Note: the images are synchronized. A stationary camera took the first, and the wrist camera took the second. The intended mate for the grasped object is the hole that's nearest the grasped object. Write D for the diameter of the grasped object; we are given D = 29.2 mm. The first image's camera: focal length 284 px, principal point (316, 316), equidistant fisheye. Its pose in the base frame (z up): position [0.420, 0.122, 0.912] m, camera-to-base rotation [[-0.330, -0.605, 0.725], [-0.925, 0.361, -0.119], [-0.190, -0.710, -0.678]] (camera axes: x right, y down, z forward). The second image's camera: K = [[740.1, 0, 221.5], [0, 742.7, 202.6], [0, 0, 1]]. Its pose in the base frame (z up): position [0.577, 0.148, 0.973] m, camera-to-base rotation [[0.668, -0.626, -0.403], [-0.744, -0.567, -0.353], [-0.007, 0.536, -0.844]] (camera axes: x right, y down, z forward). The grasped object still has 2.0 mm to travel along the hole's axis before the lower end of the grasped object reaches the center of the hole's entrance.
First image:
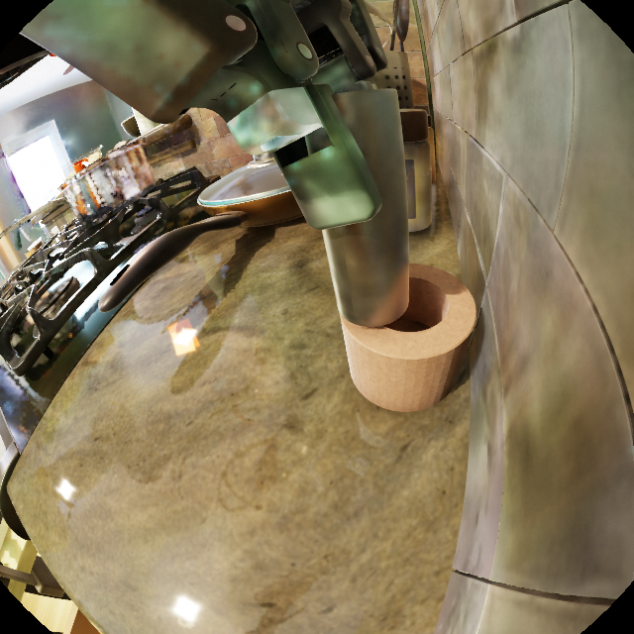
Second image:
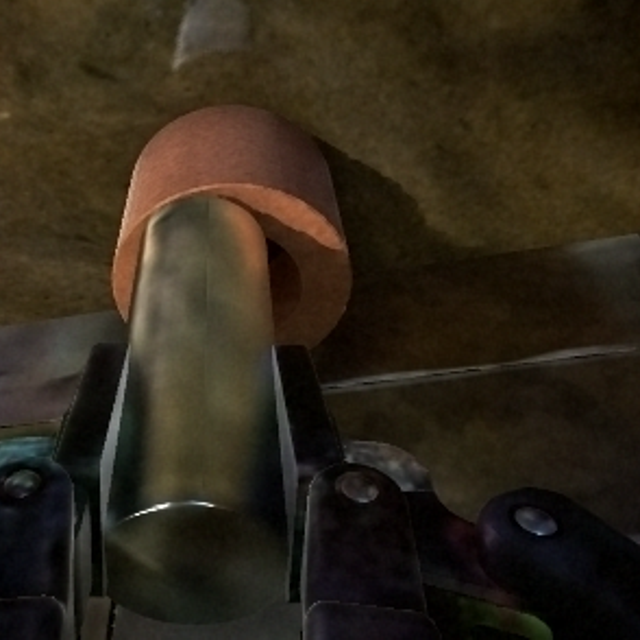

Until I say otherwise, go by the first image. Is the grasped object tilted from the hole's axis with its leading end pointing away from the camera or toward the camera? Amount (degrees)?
Toward, 1°

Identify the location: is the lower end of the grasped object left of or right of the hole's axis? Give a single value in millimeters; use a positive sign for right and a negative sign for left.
-14.6

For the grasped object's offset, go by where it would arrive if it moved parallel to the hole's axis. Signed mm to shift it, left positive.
-14.6 mm

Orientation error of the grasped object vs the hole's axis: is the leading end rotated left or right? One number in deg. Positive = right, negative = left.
0
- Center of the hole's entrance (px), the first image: (408, 301)
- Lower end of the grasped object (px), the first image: (373, 302)
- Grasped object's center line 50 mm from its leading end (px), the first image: (359, 181)
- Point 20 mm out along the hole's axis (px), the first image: (409, 261)
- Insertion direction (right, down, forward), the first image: [0.19, 0.71, 0.68]
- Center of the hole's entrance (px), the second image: (231, 287)
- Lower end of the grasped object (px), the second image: (203, 248)
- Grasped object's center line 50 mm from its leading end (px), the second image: (197, 417)
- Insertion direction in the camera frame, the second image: [0.01, -0.54, 0.84]
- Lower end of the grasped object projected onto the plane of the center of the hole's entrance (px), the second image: (203, 243)
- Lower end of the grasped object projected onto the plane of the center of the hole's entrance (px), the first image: (373, 305)
